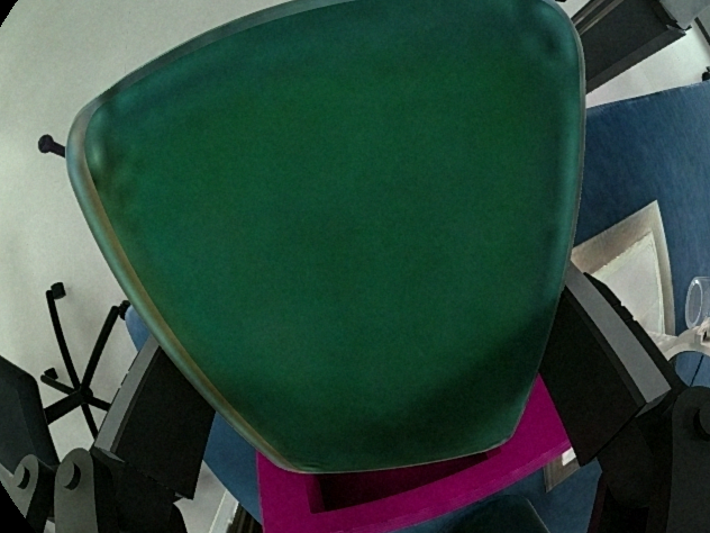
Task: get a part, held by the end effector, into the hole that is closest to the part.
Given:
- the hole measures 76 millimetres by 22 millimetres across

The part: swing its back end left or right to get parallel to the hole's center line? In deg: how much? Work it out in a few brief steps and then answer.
Leading end at (392, 442)
50 mm back along its center line: (361, 349)
If it were straight, that would be at (364, 351)
The difference has a component of 2.5 px left
At about 4.81 px/mm, that's 2.5 / 4.81 = 0.5 mm
Its back end leans asin(0.5 / 50) = 1° that way, so its leading end points right
So: right, 1 degree
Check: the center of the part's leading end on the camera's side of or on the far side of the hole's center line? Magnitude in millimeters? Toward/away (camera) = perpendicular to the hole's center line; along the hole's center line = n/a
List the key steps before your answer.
Leading end at (392, 442), hole at (400, 466)
Gap along the axis ≈ 21.1 mm
Pushed straight in, it lands at (398, 461)
Its miss has a component of 5.0 px away from the camera
Scale that way ≈ 2.3 px/mm
Offset = 5.0 / 2.3 = 2.2 mm
So: far side, 2.2 mm
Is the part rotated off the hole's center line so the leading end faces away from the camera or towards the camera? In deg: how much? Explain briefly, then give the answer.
If it were straight, the part would be seen about 23° from end-on
It's seen about 24° from end-on
Its back end leans 24 - 23 = 1° away from the camera, so its leading end points towards the camera
So: towards, 1 degree
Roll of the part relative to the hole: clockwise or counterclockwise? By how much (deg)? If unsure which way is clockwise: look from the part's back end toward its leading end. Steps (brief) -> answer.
Across its leading end, its midline runs from (299, 448) to (489, 423)
Matched to the hole, that would run from (299, 466) to (482, 407)
So it's rolled about 12° clockwise
So: clockwise, 12 degrees
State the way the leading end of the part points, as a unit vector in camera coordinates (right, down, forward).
[0.16, 0.84, 0.52]
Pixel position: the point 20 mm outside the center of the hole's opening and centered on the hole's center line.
(394, 448)
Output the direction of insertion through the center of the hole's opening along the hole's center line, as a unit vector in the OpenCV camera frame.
[0.15, 0.84, 0.53]
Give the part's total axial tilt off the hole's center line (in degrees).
1 degree
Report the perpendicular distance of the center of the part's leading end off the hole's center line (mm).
2.2 mm
